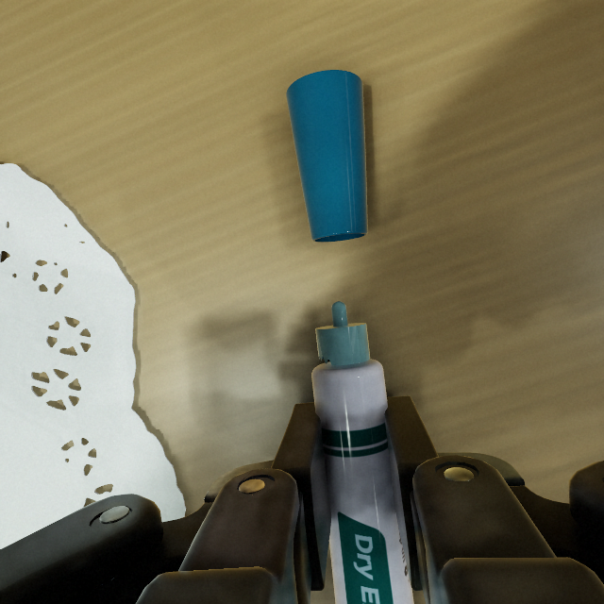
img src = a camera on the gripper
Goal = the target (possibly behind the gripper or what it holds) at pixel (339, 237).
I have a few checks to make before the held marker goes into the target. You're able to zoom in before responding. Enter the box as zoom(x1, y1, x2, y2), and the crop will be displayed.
zoom(200, 140, 550, 490)
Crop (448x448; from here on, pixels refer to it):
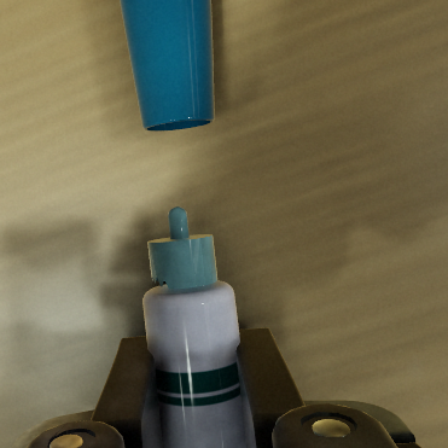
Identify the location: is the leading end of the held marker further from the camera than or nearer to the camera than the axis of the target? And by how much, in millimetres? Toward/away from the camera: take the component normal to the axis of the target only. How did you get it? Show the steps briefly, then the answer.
Leading end at (176, 206), target at (178, 125)
Gap along the axis ≈ 14.5 mm
Pushed straight in, it lands at (167, 125)
Its miss has a component of 1.4 px nearer to the camera
Scale that way ≈ 0.68 px/mm
Offset = 1.4 / 0.68 = 2.1 mm
=> Nearer, 2.1 mm
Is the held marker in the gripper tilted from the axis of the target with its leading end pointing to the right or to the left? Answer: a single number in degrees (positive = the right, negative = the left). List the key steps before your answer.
Leading end at (176, 206)
30 mm back along its center line: (195, 372)
If it were straight, that would be at (193, 371)
The difference has a component of 2.0 px to the right
At about 5.59 px/mm, that's 2.0 / 5.59 = 0.4 mm
Its rear end leans asin(0.4 / 30) = 1° that way, so its leading end points to the left
=> -1
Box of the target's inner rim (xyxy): [146, 119, 211, 130]
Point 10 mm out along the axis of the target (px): (184, 180)
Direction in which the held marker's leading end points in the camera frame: [-0.12, -0.99, 0.00]
